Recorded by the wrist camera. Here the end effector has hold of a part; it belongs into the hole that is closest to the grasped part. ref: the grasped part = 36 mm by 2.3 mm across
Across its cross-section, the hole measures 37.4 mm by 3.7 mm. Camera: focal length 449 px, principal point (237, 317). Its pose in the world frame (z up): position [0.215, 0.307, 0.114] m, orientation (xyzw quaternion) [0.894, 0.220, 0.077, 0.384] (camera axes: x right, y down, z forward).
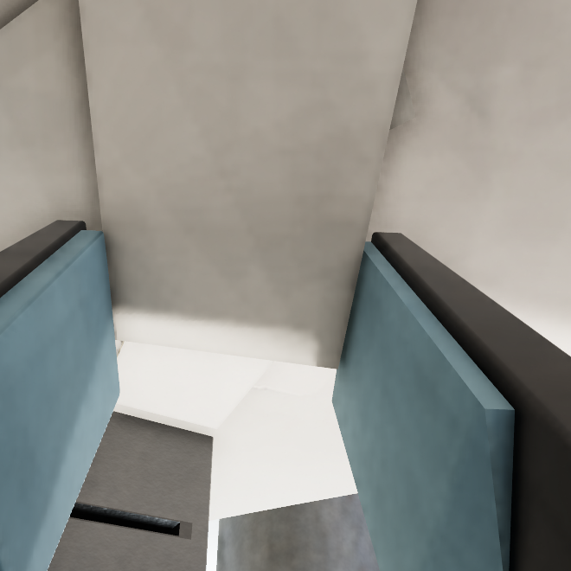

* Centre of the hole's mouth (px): (112, 516)
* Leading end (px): (224, 350)
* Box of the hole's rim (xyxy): [35, 496, 180, 536]
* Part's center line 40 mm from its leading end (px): (238, 64)
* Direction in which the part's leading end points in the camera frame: [-0.06, 0.86, 0.51]
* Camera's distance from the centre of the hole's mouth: 13.2 cm
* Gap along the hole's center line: 71 mm
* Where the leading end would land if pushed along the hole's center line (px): (107, 501)
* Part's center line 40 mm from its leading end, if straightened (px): (394, 130)
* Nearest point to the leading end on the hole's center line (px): (236, 371)
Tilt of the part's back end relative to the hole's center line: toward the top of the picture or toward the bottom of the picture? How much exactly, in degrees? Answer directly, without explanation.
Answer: Up, 16 deg
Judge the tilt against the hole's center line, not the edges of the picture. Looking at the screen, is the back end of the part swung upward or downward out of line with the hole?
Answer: upward
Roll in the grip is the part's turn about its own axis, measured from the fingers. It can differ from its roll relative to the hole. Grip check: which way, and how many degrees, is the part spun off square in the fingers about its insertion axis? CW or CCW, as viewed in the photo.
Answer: CW 7°
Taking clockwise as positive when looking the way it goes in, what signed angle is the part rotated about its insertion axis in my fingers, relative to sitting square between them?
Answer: 7°
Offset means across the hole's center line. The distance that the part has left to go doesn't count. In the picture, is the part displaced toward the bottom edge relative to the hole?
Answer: No
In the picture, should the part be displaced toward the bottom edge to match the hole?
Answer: Yes
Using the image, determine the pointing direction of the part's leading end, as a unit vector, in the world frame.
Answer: [0.39, -0.88, 0.26]
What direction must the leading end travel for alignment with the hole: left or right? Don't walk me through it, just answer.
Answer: Right
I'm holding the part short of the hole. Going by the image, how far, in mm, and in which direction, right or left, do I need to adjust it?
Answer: 2 mm, right
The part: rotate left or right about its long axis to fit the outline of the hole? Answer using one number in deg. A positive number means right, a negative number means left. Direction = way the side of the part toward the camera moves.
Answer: 12
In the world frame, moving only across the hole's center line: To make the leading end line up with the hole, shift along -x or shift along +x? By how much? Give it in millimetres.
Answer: +x, 2 mm
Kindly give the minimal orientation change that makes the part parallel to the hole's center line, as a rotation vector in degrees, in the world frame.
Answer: [16, 0, -24]
